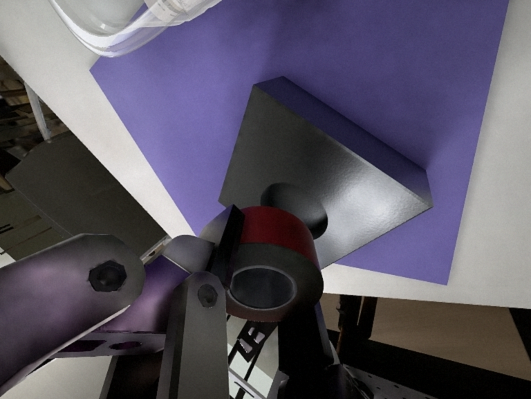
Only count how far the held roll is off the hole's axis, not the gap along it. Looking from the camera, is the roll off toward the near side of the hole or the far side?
Near side
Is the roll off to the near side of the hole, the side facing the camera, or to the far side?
near
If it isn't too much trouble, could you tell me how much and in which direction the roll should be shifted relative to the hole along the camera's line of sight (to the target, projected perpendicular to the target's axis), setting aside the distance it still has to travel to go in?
12 mm away from the camera
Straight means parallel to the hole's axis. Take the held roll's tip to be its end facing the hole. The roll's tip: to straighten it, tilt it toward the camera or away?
Toward, by 17°.
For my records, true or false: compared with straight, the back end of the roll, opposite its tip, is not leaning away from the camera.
True
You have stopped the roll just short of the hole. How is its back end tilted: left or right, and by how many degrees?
Right, 21°
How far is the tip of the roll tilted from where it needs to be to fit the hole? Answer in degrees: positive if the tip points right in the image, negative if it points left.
-21°
